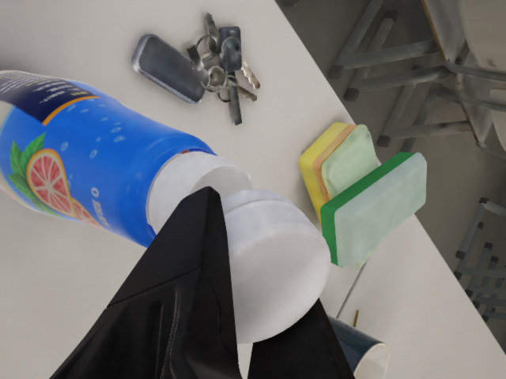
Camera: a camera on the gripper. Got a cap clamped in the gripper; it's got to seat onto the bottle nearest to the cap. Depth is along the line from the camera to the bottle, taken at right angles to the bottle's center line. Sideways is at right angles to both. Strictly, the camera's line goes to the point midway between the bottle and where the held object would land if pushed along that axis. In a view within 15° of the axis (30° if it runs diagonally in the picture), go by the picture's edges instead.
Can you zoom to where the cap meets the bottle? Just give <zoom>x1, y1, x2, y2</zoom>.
<zoom>100, 129, 350, 379</zoom>
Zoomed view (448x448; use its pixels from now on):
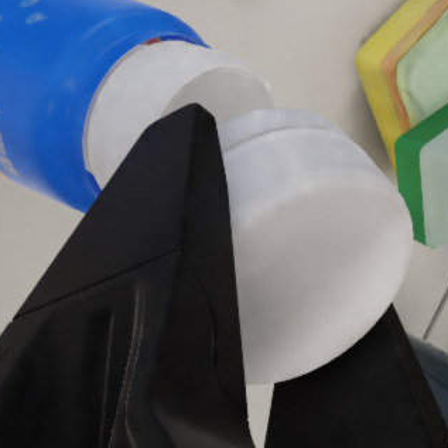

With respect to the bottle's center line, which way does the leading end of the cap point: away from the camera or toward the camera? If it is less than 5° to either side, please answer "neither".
Away

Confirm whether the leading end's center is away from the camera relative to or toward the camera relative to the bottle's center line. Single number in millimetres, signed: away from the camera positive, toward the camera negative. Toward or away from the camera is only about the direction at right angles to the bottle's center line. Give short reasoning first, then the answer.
Leading end at (249, 212), bottle at (217, 149)
Gap along the axis ≈ 15.9 mm
Pushed straight on, it lands at (190, 184)
Its miss has a component of 10.6 px toward the camera
Scale that way ≈ 4.02 px/mm
Offset = 10.6 / 4.02 = 2.6 mm
Answer: -2.6

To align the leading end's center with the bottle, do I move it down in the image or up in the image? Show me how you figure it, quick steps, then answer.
Leading end at (249, 212), bottle at (217, 149)
Gap along the axis ≈ 15.9 mm
Pushed straight on, it lands at (190, 184)
Its miss has a component of 43.1 px down in the image
Scale that way ≈ 5.55 px/mm
Offset = 43.1 / 5.55 = 7.8 mm
Answer: Up

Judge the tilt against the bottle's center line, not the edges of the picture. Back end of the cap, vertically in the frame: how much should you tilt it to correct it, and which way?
19°, up
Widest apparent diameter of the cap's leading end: 247 px
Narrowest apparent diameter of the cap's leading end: 176 px
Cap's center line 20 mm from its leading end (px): (306, 288)
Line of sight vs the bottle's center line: 44°
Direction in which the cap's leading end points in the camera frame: [-0.44, -0.47, 0.76]
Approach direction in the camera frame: [-0.69, -0.23, 0.69]
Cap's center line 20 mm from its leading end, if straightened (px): (338, 254)
